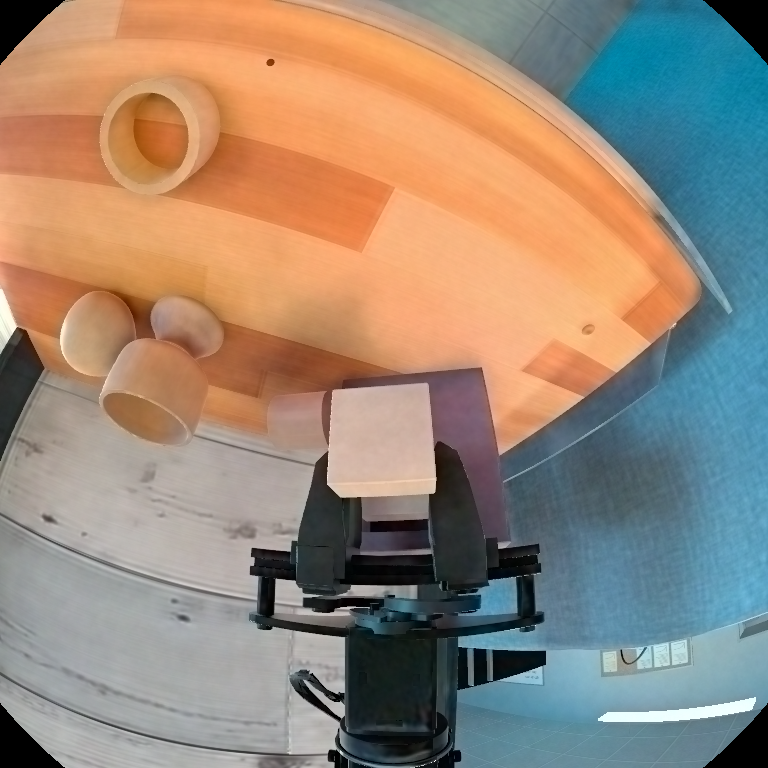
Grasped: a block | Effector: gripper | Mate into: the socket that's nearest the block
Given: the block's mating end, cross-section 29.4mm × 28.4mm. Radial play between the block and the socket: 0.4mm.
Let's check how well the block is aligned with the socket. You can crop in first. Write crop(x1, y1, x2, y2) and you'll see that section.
crop(290, 330, 530, 570)
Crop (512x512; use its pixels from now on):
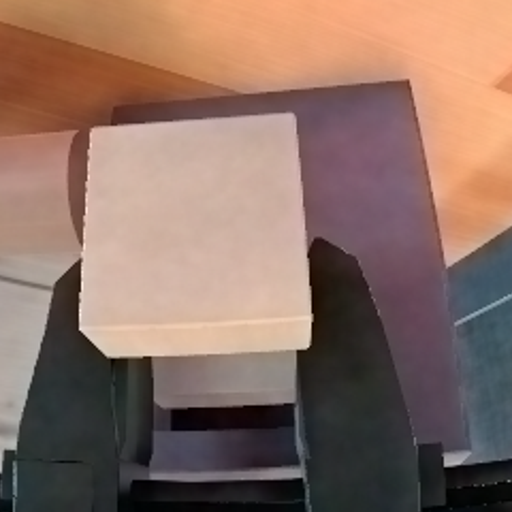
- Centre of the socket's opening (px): [219, 359]
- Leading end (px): [231, 336]
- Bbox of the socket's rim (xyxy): [147, 288, 294, 431]
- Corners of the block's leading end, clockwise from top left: [162, 272], [296, 264], [305, 402], [161, 409]
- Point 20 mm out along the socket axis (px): [205, 326]
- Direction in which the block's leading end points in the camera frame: [0.12, 0.52, 0.84]
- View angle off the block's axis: 15°
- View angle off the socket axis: 20°
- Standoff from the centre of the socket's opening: 3.6 mm
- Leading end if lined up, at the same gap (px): [217, 354]
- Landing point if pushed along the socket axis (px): [233, 342]

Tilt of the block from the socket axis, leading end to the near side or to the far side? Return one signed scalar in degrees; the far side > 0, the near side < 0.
6

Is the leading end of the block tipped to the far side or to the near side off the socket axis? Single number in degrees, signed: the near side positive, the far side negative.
-6

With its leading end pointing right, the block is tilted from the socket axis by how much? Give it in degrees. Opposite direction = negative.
0

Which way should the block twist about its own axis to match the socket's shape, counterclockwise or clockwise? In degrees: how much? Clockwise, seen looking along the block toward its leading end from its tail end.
0°

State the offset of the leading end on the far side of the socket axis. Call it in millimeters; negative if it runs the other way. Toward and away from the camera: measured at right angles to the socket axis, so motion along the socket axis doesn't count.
2.6

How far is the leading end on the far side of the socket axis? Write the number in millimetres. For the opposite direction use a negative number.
2.6
